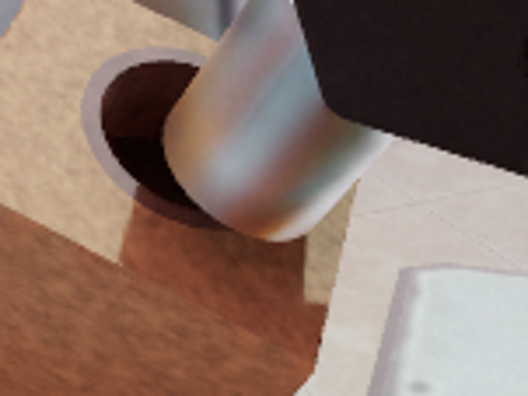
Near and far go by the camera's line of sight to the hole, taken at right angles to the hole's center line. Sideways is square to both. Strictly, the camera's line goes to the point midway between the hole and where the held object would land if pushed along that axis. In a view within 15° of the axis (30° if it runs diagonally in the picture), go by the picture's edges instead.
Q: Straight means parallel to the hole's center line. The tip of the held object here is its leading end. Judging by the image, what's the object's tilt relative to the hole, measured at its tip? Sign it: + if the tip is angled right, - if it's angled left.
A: -5°
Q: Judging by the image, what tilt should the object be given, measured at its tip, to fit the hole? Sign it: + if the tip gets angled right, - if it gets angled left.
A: 5°
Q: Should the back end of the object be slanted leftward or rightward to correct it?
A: It should be slanted leftward.
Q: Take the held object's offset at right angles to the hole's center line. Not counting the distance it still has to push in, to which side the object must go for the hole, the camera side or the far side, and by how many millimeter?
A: To the far side, 3 mm.
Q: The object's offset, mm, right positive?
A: 6 mm
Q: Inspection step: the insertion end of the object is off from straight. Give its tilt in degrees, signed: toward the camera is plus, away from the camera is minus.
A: 6°
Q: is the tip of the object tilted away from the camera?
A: no
